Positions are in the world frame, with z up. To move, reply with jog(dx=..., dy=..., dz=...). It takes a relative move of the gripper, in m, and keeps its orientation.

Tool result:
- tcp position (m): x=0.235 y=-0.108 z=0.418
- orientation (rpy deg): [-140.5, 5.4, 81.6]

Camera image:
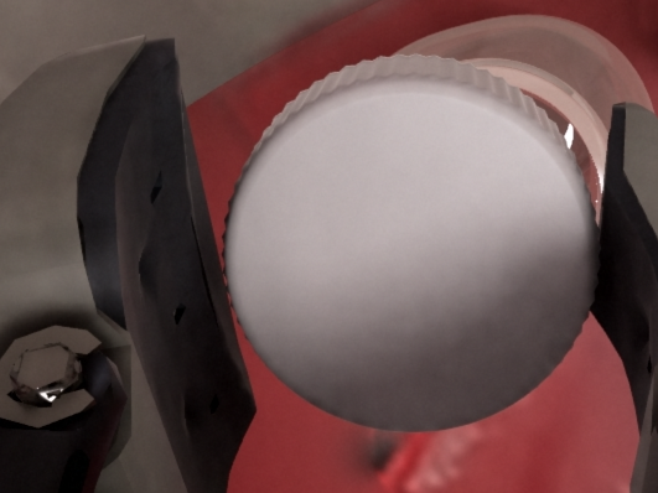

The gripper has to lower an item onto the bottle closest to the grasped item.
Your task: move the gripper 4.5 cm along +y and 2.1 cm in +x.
jog(dx=0.021, dy=0.045, dz=0.000)
